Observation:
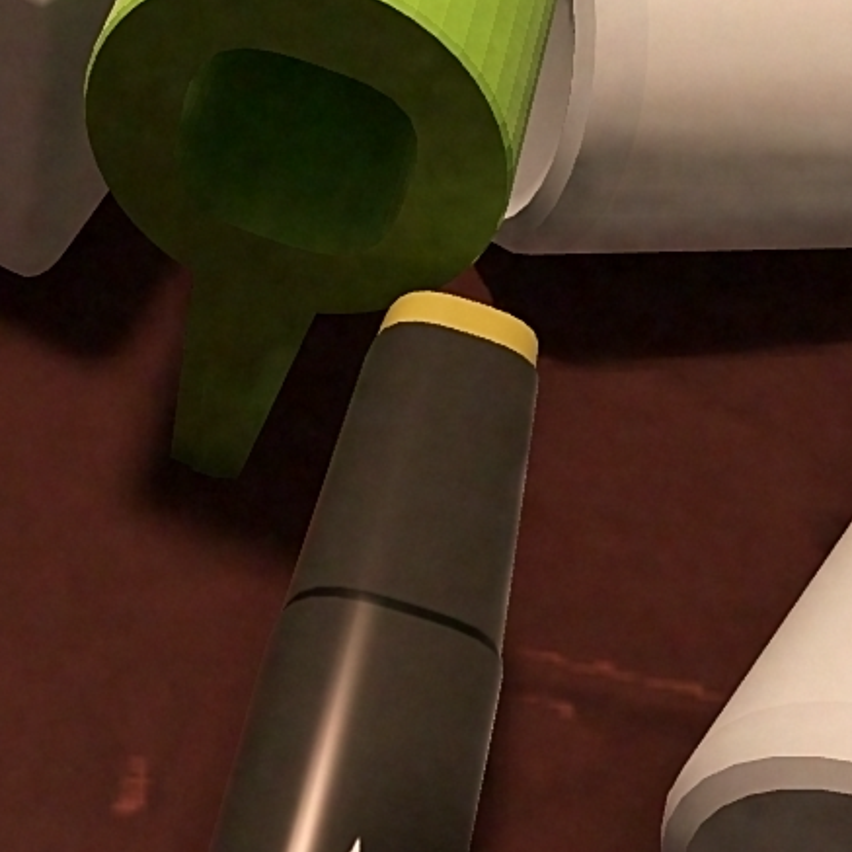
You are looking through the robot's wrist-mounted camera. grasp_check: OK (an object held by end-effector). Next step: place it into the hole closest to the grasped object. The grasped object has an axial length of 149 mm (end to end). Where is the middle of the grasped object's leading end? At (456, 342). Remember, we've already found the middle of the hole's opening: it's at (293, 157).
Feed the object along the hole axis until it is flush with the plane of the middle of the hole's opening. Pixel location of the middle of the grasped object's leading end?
(464, 312)

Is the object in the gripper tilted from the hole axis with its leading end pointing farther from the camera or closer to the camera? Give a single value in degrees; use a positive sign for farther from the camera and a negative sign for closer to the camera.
-6

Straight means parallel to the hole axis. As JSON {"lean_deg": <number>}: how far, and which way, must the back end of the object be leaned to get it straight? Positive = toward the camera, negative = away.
{"lean_deg": 6}

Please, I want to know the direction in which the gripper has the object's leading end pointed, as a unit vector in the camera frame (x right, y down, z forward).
[0.22, -0.85, 0.47]

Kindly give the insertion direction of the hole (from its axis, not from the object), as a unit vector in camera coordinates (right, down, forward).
[0.22, -0.80, 0.56]

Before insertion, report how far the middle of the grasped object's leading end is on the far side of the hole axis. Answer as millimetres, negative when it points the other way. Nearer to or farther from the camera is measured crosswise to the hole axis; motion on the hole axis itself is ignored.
9.4

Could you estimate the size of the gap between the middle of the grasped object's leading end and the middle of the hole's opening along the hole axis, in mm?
2.9
